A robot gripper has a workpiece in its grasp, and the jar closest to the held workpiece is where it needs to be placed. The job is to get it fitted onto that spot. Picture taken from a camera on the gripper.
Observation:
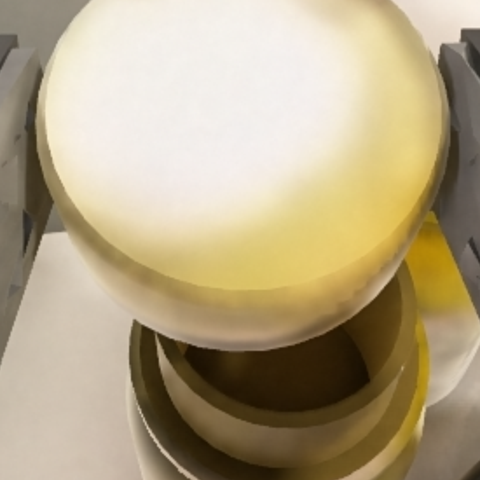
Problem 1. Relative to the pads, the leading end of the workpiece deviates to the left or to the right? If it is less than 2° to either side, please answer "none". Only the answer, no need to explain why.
none
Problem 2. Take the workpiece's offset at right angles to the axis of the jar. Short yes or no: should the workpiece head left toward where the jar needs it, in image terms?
No
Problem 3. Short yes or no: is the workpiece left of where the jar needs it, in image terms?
Yes
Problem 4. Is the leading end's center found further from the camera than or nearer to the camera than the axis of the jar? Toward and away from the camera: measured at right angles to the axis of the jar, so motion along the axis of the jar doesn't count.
further
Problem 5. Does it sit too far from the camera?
Yes.
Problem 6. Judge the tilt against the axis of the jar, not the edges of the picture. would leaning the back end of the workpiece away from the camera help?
yes
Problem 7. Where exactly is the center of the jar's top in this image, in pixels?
(283, 291)
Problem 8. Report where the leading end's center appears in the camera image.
(240, 170)
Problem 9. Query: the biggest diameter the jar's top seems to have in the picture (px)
268 px
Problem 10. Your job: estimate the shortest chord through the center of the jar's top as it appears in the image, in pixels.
243 px
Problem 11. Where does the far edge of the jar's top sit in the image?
(287, 182)
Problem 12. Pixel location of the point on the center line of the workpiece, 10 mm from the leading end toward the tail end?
(242, 119)
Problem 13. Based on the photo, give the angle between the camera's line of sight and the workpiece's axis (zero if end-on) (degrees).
23°
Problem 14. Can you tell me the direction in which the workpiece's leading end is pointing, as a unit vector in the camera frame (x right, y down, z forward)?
[-0.01, 0.51, 0.86]
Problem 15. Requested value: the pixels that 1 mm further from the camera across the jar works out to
9.2
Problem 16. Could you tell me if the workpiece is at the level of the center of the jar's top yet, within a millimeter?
no
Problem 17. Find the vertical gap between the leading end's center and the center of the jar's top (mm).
14.5 mm
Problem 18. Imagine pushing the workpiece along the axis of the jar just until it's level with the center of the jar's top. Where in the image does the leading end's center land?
(239, 253)
